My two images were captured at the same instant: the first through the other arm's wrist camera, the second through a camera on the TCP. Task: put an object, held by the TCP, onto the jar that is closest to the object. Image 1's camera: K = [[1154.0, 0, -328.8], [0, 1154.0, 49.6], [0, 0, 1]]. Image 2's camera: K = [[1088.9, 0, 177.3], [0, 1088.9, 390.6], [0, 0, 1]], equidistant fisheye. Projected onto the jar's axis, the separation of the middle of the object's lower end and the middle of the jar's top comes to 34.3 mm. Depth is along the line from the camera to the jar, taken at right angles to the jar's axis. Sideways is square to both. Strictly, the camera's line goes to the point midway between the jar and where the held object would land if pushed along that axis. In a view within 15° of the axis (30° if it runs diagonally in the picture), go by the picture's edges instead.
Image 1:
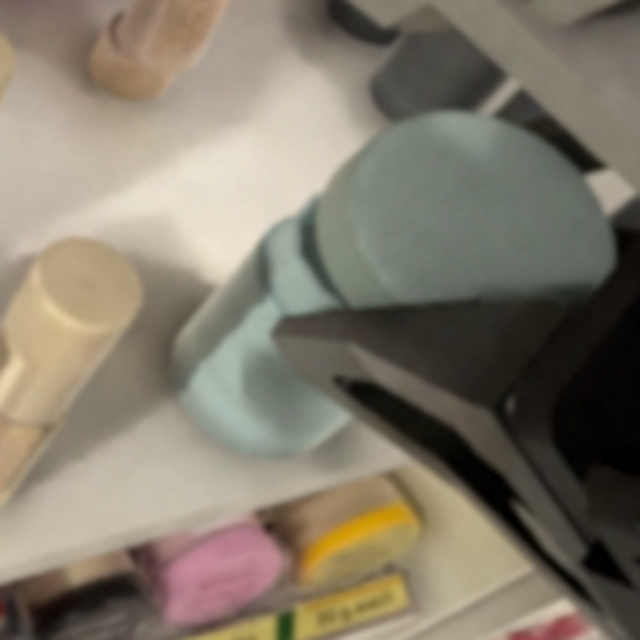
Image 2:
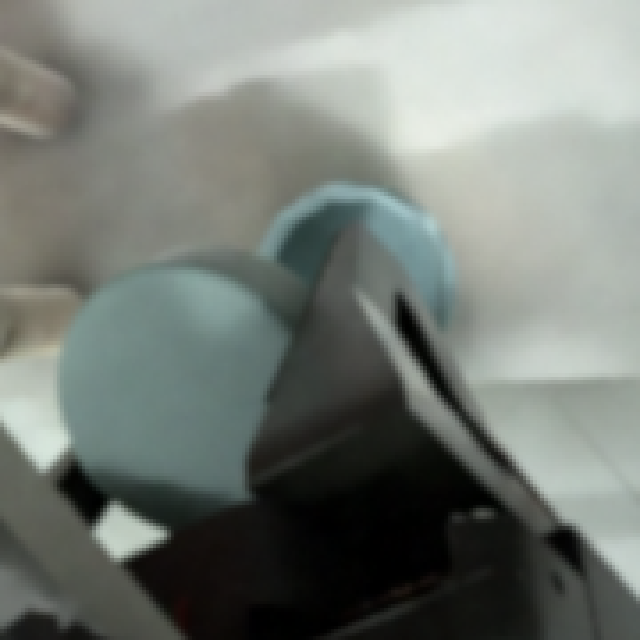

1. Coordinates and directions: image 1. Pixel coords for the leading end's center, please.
(436, 247)
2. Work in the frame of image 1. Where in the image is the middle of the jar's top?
(377, 258)
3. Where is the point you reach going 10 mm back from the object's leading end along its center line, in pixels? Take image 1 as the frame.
(464, 231)
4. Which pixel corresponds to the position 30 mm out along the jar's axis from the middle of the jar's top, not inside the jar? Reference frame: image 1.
(454, 182)
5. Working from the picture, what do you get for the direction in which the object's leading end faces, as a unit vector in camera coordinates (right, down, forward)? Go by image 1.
[0.11, 0.43, 0.90]
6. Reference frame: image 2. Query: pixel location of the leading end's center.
(222, 376)
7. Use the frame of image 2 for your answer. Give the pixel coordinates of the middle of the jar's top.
(348, 284)
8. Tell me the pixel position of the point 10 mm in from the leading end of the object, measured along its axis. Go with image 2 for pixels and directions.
(197, 395)
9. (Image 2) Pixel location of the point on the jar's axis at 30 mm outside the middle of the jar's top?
(331, 286)
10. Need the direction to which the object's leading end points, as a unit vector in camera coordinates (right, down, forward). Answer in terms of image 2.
[0.41, -0.30, 0.86]
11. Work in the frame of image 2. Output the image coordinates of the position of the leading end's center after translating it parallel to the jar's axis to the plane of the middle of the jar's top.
(260, 359)
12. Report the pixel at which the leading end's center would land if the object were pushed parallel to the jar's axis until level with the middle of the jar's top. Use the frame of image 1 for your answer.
(346, 330)
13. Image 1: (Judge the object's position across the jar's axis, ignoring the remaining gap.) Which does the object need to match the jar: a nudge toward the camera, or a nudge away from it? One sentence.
It needs a nudge away from the camera.
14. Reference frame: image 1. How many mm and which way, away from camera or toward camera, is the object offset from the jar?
20.8 mm toward the camera.
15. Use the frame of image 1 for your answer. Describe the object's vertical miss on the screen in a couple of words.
Too far down
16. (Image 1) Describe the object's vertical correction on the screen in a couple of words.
Move it up
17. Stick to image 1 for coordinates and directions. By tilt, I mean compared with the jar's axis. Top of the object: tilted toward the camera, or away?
Toward
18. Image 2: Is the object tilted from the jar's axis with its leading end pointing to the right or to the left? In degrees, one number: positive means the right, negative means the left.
10.2
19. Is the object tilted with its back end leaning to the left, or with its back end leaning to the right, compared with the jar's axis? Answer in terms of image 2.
left
